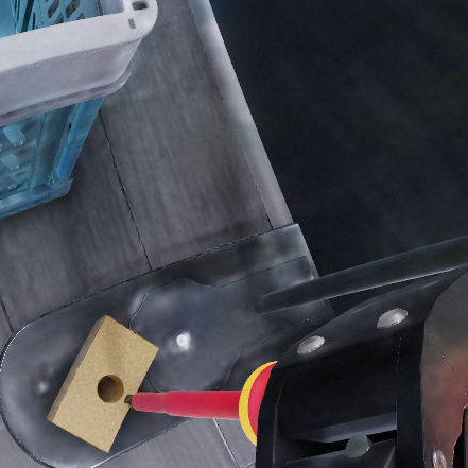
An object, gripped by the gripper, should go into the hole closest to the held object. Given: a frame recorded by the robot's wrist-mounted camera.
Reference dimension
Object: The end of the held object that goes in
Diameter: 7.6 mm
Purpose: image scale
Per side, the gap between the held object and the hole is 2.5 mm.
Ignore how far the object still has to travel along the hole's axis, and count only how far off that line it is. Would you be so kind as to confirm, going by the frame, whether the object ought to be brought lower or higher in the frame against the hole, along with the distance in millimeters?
Higher, 4.9 mm
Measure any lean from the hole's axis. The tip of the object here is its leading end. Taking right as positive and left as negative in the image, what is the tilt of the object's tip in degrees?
-10°
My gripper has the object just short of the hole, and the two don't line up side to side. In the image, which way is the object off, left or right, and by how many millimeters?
Right, 5.9 mm
